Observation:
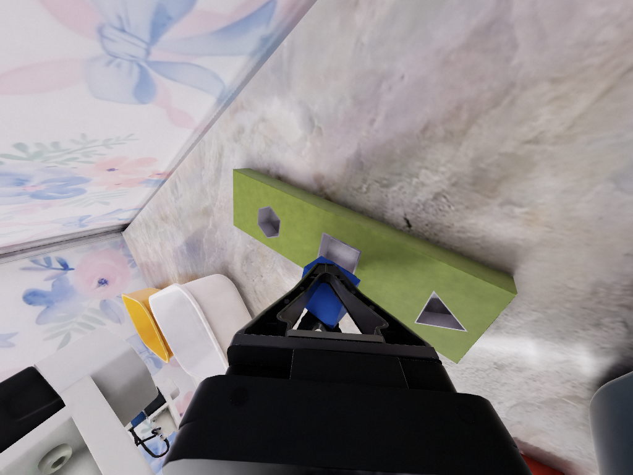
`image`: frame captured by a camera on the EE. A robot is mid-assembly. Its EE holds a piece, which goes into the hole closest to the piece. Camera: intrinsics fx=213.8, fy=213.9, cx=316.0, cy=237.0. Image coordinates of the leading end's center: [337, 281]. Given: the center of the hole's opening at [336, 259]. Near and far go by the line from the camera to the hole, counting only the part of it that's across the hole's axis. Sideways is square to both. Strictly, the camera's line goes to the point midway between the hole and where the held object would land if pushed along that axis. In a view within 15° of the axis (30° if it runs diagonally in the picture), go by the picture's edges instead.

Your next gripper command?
Twist the piece 3° counterclockwise, as seen from its tail end. Move the piece 13.2 mm up in the image and 2.7 mm away from the camera. Then push it straight in.
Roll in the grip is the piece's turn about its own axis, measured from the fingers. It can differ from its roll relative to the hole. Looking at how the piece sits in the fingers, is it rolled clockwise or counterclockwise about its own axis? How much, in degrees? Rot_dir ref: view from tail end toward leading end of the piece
Clockwise, 8°
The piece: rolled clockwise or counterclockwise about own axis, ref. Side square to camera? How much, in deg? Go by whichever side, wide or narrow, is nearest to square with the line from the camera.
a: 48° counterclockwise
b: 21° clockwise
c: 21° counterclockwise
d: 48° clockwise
c
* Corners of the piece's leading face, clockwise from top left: [327, 257], [359, 277], [347, 304], [319, 284]
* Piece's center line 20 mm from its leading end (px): [321, 295]
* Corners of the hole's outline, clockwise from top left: [323, 233], [359, 251], [348, 285], [316, 266]
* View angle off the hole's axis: 39°
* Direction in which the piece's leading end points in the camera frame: [0.59, -0.31, 0.75]
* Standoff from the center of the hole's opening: 17.9 mm
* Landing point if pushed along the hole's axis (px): [348, 270]
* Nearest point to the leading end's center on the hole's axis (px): [324, 268]
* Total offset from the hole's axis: 13.4 mm
